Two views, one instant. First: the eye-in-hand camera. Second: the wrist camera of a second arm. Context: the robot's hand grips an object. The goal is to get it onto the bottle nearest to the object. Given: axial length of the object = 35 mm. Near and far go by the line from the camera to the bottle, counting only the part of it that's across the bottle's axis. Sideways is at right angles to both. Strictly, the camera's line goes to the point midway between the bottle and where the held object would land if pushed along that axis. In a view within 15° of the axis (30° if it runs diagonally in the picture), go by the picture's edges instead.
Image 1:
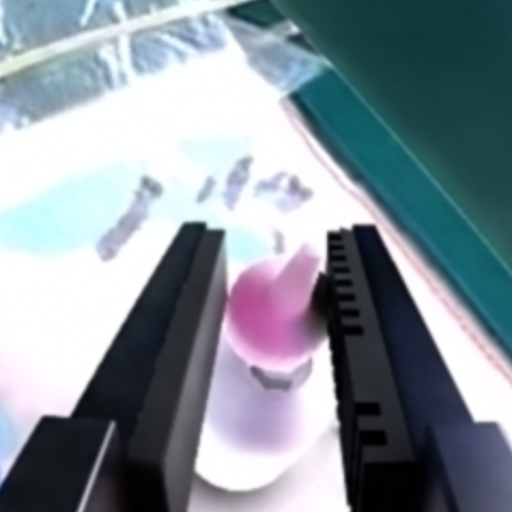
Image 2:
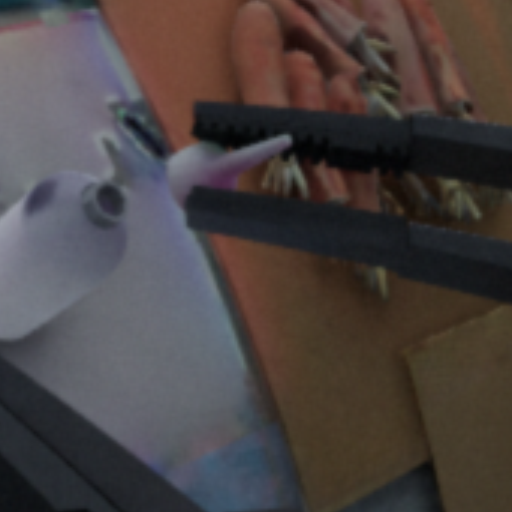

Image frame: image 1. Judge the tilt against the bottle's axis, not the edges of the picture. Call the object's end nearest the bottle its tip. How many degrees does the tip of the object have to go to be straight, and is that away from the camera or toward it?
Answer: 11.7°, toward the camera

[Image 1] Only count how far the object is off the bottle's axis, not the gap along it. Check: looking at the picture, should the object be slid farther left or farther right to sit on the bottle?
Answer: Farther right

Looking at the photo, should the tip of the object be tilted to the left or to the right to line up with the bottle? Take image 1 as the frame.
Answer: To the right.

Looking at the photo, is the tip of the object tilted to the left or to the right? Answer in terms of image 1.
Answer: To the left.

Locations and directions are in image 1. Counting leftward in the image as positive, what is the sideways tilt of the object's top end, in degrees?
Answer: -3.7°

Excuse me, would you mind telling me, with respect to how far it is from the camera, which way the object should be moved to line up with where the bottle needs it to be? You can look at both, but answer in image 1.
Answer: Farther from the camera
